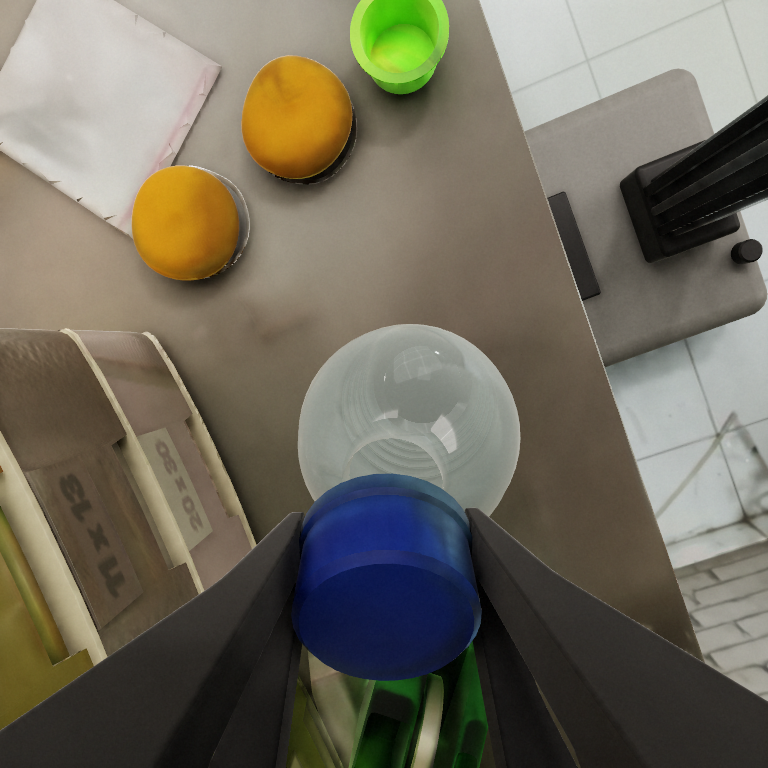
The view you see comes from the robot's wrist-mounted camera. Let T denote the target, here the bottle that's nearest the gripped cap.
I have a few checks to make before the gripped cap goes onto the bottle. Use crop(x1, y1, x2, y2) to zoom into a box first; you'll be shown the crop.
crop(270, 400, 580, 710)
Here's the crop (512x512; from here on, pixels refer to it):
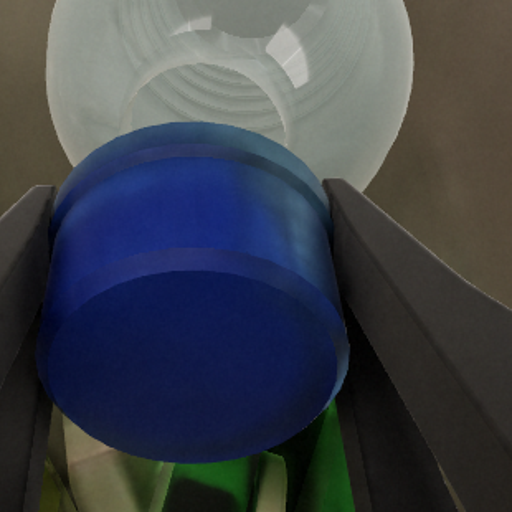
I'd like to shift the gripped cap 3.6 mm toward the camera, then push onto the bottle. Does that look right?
Not yet. Swing the gripped cap's rear end 11° left and 21° toward the camera, pivoting on its leading end. Then make that move, and guide it straight on.
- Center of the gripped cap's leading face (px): (191, 234)
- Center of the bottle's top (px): (201, 146)
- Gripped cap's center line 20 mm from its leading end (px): (192, 374)
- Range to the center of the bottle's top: 13.5 cm
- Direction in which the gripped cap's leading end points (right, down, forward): [0.00, -0.47, 0.88]
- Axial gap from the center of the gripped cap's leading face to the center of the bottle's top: 24.9 mm
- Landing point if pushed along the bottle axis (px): (206, 171)
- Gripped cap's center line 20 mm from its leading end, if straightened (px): (173, 310)
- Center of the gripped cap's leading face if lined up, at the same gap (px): (185, 203)
